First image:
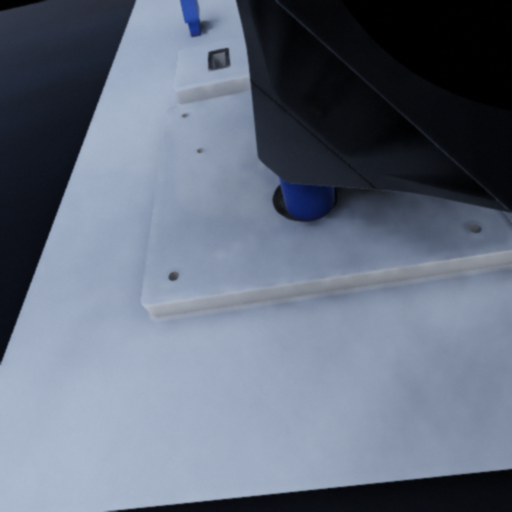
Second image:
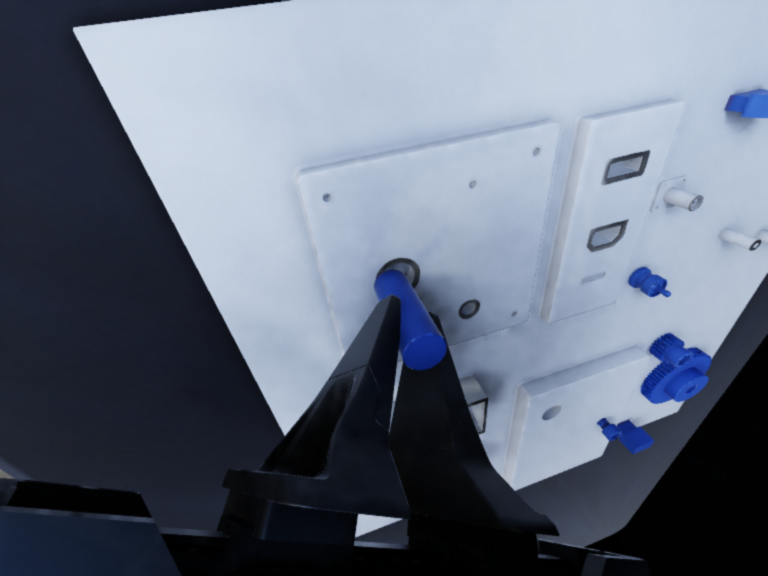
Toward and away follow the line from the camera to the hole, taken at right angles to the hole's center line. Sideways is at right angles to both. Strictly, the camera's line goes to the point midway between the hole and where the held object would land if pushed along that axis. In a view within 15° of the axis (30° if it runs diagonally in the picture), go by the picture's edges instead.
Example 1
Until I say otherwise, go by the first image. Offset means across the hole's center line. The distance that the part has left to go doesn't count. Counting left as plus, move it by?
1.6 mm
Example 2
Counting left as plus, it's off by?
-1.6 mm
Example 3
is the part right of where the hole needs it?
yes
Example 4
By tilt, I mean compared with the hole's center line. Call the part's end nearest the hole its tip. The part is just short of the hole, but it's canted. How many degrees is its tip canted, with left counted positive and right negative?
-4°
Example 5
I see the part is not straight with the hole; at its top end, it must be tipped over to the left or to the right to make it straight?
It must be tipped to the right.
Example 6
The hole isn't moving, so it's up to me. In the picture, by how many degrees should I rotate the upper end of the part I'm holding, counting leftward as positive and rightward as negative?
-4°
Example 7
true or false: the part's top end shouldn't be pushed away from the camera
false
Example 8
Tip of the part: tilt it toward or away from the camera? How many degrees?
Toward, 4°
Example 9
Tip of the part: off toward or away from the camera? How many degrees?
Away, 4°
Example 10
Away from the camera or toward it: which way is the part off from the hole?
toward
